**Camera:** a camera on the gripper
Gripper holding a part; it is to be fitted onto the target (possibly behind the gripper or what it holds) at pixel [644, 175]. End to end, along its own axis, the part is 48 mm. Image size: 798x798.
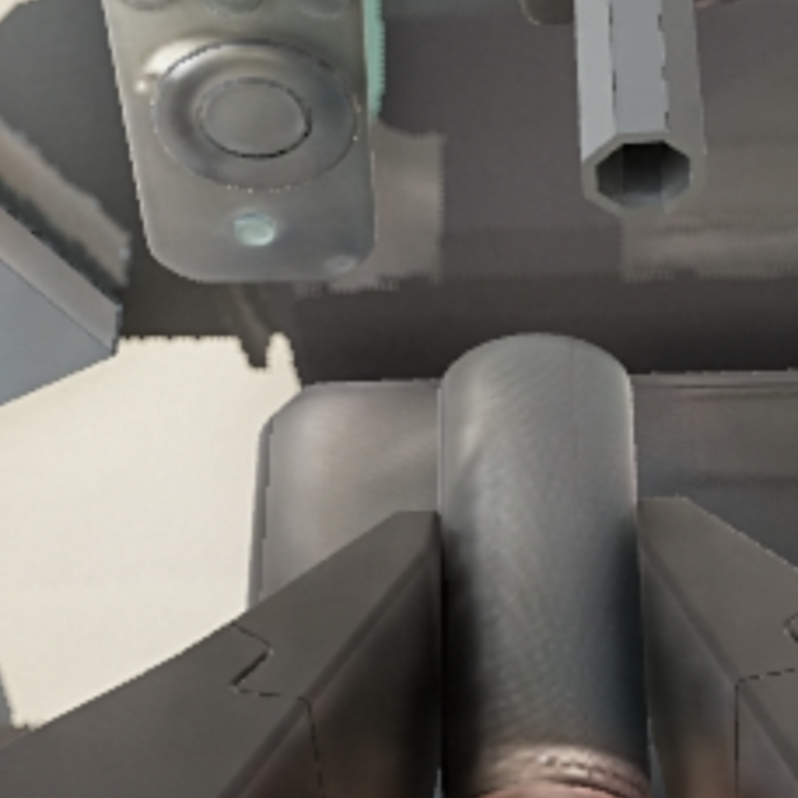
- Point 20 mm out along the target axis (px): x=653, y=331
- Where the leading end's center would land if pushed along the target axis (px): x=529, y=139
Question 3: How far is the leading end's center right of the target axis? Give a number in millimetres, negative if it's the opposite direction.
-11
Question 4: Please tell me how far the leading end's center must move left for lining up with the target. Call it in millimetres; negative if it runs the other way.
-11
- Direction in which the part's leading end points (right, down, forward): [0.04, -0.81, 0.59]
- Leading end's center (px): x=534, y=395
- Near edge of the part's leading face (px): x=529, y=333
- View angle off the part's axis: 51°
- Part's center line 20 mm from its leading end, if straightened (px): x=538, y=584
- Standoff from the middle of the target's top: 32 mm
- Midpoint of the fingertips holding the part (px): x=556, y=538
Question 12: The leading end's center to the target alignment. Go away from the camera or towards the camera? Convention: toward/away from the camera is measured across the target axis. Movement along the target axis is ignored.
Away
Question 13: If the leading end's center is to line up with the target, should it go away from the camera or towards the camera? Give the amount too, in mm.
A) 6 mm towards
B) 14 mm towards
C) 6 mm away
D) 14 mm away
C
